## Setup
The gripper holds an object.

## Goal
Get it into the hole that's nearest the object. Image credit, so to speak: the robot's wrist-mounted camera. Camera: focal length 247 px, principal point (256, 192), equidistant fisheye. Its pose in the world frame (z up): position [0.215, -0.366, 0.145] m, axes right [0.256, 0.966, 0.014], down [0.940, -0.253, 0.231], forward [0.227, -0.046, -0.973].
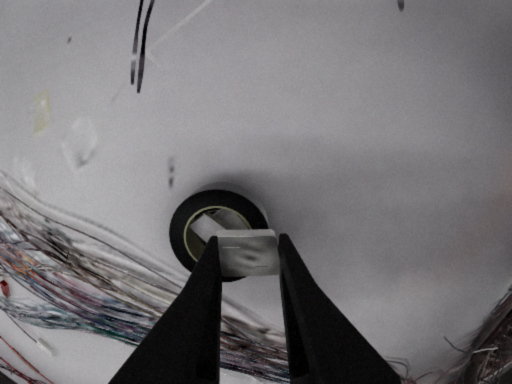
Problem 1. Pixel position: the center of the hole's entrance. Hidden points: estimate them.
(218, 240)
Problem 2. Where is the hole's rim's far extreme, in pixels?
(214, 268)
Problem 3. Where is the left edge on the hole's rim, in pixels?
(185, 233)
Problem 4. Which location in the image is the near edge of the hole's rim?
(223, 208)
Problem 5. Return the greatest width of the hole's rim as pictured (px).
67 px
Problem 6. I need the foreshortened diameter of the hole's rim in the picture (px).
60 px
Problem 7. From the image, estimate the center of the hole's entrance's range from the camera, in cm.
13.7 cm
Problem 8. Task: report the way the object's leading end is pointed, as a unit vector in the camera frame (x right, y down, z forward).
[-0.03, -0.22, 0.97]
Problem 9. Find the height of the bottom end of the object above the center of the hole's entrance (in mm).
19.5 mm
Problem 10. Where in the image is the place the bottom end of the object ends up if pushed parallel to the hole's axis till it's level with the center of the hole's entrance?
(249, 232)
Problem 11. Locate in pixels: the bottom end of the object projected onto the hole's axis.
(213, 256)
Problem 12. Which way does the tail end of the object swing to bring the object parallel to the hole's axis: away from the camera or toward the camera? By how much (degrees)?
Away, 1°
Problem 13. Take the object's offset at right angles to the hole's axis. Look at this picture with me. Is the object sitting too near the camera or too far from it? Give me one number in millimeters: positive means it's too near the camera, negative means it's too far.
+7.8 mm
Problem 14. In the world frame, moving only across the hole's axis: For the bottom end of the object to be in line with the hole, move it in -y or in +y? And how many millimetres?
-y, 18.2 mm
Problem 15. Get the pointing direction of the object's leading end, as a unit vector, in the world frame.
[0.01, -0.02, -1.00]
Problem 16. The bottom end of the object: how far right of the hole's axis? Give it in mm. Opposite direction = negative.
16.4
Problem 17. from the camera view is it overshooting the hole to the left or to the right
to the right
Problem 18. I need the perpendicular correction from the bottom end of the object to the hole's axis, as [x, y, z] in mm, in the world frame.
[0.0, -18.2, 0.0]
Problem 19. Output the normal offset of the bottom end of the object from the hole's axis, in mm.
18.2 mm
